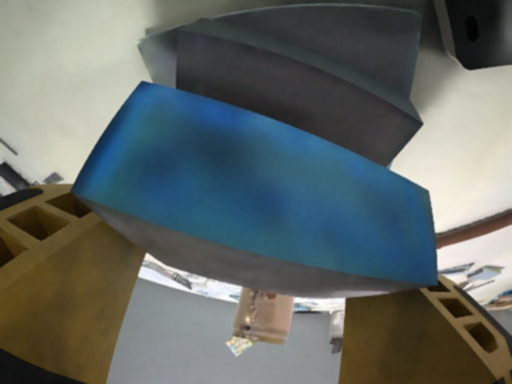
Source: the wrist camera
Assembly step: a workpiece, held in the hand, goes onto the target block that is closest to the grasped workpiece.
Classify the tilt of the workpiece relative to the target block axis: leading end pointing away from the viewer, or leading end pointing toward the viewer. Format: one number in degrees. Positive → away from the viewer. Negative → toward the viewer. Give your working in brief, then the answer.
If it were straight, the workpiece would be seen about 57° from end-on
It's seen about 65° from end-on
Its tail end leans 65 - 57 = 8° away from the viewer, so its leading end points toward the viewer
So: -8
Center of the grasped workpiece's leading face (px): [269, 206]
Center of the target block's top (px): [282, 143]
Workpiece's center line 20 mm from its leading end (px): [257, 268]
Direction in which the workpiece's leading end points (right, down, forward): [0.19, -0.87, 0.46]
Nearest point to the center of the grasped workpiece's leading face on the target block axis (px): [271, 205]
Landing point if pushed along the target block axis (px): [280, 144]
